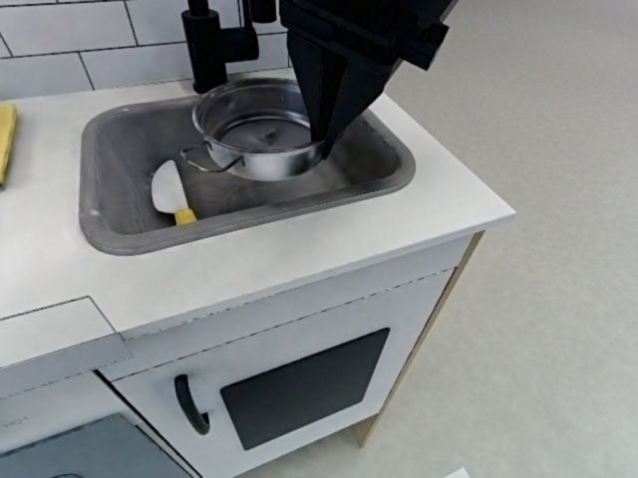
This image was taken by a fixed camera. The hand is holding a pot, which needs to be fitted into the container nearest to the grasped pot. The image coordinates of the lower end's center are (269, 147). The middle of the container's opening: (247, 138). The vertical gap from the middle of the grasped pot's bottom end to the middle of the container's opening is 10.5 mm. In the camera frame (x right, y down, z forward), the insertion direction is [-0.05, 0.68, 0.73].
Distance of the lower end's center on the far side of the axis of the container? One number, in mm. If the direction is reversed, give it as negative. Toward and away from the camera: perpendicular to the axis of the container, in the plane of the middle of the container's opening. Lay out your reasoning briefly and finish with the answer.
Lower end at (269, 147), container at (247, 138)
Gap along the axis ≈ 10.5 mm
Pushed straight in, it lands at (270, 159)
Its miss has a component of 21.5 px to the near side
Scale that way ≈ 0.72 px/mm
Offset = 21.5 / 0.72 = 29.9 mm
Answer: -29.9
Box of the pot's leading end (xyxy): [212, 118, 325, 182]
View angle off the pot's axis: 56°
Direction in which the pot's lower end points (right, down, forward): [-0.05, 0.67, 0.74]
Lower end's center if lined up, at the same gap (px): (245, 127)
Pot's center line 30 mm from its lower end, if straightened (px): (267, 109)
